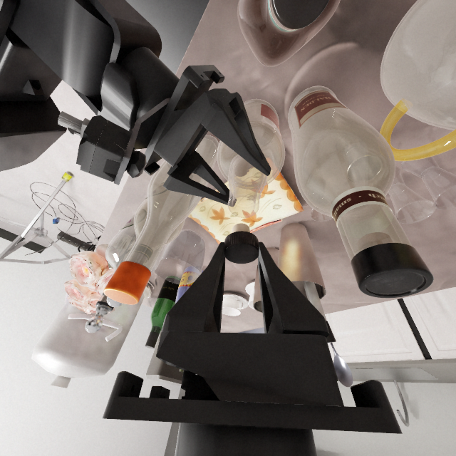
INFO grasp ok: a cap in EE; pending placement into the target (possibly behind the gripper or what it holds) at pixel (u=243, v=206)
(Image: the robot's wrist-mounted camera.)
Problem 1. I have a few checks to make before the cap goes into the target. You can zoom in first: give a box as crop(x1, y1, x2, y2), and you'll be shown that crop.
crop(200, 170, 300, 270)
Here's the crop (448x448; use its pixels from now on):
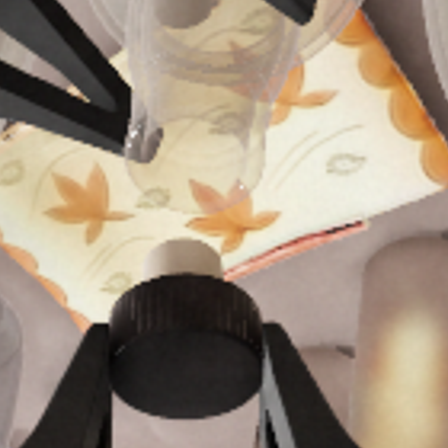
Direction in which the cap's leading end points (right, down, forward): [0.03, -0.73, 0.68]
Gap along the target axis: 26.4 mm
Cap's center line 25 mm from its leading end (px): (185, 367)
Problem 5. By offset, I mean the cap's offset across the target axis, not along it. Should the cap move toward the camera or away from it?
toward
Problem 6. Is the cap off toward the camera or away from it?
away
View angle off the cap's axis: 47 deg
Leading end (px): (183, 262)
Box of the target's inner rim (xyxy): [139, 120, 247, 204]
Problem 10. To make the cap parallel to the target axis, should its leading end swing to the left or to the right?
Right
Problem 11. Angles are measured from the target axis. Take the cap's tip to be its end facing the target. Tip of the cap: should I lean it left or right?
Right.
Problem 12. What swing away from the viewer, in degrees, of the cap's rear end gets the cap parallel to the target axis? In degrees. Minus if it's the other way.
-1
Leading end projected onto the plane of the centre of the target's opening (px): (195, 174)
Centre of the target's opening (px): (193, 164)
